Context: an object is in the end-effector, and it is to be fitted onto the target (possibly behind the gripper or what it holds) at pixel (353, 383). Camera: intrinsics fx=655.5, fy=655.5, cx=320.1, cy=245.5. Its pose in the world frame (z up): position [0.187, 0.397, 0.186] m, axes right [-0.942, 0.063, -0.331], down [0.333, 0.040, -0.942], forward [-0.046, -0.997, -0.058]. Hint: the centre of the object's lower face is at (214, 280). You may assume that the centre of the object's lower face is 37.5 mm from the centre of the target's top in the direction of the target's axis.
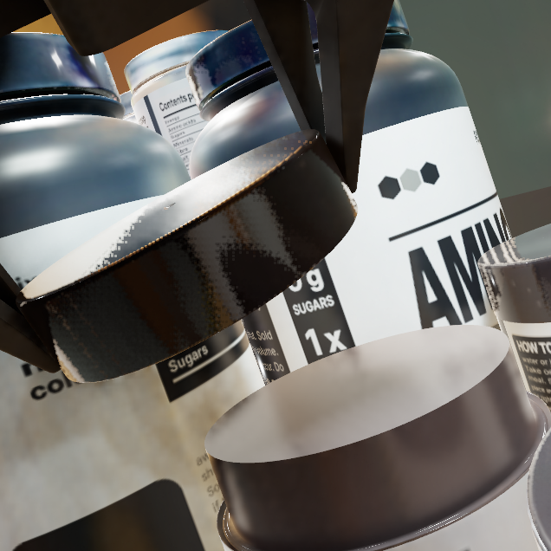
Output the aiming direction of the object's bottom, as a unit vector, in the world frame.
[-0.16, -0.20, -0.97]

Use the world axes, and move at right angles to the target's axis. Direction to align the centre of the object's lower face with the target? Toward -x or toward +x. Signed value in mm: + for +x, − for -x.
-27.5

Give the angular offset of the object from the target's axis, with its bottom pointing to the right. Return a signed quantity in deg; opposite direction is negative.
10

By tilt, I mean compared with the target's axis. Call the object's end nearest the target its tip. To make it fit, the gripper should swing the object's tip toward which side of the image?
Left

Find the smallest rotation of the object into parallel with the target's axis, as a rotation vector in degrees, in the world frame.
[11, -9, 0]

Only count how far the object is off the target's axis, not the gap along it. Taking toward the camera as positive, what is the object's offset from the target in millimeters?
-17.7 mm

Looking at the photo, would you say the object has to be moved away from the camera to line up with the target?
No

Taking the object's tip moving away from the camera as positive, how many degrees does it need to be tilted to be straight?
-11°

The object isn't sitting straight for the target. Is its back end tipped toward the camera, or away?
Toward

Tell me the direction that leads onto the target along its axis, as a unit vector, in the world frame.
[0.00, 0.00, -1.00]

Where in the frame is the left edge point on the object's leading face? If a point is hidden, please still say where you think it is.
(69, 360)

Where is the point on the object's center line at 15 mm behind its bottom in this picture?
(187, 235)

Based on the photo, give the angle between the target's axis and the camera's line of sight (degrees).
75

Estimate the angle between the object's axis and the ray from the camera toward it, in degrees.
77

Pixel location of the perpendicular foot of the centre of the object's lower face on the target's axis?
(307, 251)

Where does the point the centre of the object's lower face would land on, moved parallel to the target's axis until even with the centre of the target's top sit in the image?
(258, 402)

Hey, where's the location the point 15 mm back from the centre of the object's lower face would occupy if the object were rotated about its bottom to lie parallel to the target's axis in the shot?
(196, 231)
